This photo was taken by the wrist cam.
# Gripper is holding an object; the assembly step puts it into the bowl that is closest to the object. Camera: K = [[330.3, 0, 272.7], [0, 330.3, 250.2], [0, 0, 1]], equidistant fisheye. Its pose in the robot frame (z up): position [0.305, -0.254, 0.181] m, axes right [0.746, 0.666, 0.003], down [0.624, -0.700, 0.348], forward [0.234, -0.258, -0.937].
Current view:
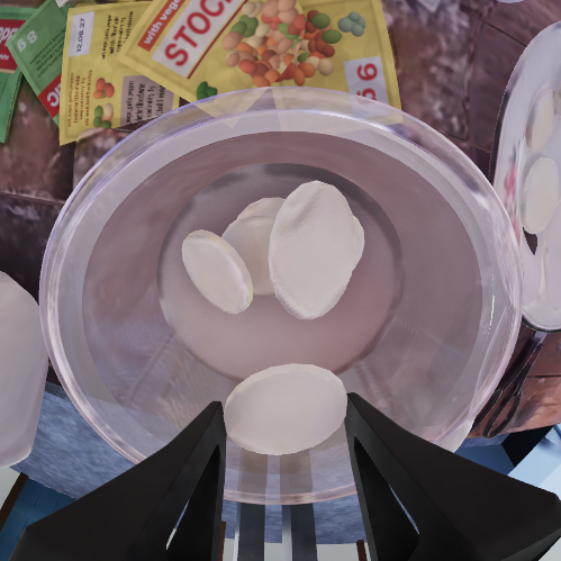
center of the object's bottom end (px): (284, 408)
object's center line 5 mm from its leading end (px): (285, 419)
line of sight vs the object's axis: 44°
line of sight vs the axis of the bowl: 44°
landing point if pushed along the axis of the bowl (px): (284, 405)
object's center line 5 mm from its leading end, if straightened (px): (285, 419)

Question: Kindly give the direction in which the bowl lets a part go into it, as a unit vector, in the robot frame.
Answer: [0.00, 0.00, -1.00]

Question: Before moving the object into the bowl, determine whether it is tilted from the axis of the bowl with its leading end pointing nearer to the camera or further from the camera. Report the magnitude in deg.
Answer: further, 4°

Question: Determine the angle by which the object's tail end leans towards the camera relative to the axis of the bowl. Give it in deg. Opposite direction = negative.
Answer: 4

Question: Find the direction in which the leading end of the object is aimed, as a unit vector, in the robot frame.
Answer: [0.04, -0.05, -1.00]

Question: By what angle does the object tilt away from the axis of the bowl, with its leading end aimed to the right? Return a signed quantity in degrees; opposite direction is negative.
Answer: 0

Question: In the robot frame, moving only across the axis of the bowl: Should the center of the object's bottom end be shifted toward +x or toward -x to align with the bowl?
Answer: -x

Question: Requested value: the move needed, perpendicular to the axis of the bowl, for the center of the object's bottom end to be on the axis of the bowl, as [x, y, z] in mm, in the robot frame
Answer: [-5.3, 7.2, 0.0]

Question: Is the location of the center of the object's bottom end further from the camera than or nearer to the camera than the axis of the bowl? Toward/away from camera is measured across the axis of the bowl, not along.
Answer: further

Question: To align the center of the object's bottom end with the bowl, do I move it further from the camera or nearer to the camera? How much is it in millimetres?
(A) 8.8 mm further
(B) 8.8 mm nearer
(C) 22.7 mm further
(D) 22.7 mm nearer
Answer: B
